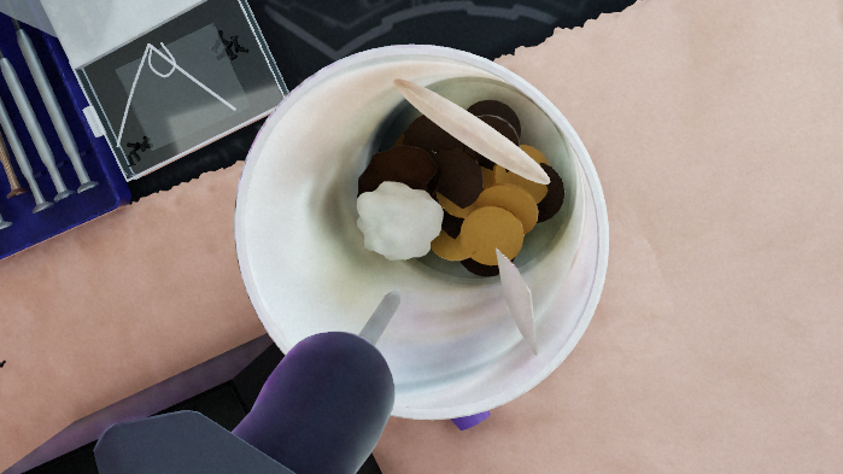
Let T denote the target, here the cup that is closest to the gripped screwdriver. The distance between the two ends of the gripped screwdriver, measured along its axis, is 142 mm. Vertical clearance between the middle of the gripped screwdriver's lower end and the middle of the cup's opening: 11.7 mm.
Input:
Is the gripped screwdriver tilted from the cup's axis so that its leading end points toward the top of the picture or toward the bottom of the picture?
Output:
Up
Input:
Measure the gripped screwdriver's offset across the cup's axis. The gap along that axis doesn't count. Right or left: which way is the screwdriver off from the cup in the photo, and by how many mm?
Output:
Left, 1.0 mm
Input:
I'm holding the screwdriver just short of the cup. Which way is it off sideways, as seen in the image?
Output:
Left.
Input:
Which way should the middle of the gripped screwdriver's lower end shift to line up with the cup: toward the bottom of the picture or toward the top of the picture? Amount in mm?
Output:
Up, 10.1 mm
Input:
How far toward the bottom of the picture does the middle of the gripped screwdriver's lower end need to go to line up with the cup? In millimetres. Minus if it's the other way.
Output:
-10.1
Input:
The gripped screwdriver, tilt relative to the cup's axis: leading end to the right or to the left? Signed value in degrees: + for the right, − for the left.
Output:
-2
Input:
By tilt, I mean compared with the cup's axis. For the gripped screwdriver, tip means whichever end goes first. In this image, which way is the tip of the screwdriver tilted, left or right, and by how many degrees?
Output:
Left, 2 degrees
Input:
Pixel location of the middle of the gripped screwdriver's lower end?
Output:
(397, 291)
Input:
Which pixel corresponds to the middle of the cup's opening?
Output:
(412, 239)
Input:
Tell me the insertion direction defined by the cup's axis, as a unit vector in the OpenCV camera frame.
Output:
[0.22, -0.18, 0.96]
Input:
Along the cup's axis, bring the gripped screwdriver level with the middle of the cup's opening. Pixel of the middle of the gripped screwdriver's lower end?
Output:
(408, 279)
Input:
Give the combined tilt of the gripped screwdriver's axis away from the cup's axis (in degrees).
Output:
3 deg
